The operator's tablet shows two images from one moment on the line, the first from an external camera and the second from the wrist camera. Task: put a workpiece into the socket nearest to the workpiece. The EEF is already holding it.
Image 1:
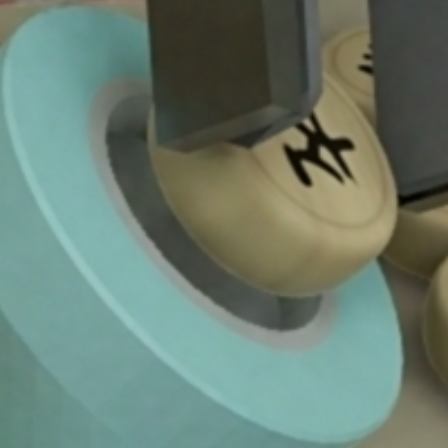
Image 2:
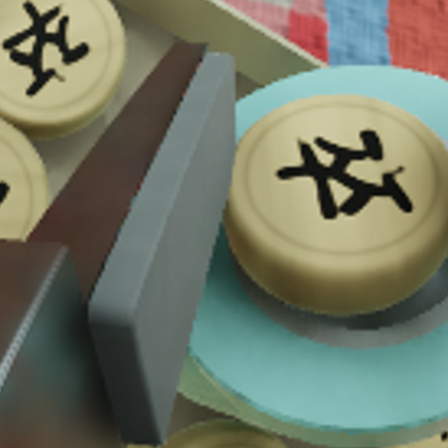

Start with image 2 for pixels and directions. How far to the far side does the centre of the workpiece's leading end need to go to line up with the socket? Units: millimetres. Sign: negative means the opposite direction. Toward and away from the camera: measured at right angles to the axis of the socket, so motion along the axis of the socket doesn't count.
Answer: 1.6
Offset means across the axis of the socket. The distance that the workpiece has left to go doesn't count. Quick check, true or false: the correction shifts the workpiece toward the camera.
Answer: False
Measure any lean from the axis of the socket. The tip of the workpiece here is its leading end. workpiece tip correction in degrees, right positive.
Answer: 5
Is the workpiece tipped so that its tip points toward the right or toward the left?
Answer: Its tip points toward the left.
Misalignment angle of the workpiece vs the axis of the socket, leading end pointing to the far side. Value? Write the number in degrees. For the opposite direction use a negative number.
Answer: -5
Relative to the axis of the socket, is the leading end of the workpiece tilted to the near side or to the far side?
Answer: near side
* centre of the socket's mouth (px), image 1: (217, 209)
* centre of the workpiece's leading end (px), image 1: (238, 193)
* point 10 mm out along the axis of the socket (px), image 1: (283, 151)
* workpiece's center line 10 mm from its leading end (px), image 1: (302, 141)
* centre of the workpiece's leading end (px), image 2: (339, 226)
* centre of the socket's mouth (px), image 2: (361, 219)
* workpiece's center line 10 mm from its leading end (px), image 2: (342, 176)
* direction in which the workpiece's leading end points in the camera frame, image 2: [-0.02, 0.63, 0.78]
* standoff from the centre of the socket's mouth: 1.5 mm
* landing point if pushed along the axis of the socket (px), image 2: (339, 231)
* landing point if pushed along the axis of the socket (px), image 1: (229, 201)
